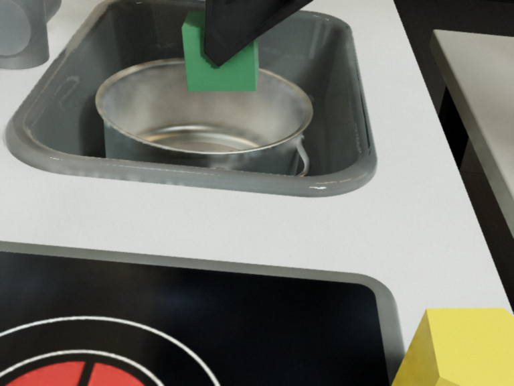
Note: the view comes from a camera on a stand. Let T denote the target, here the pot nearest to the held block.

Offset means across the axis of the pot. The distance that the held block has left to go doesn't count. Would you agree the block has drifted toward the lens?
No
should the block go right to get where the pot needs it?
no
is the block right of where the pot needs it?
yes
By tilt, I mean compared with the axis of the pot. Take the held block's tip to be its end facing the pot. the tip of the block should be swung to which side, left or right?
left
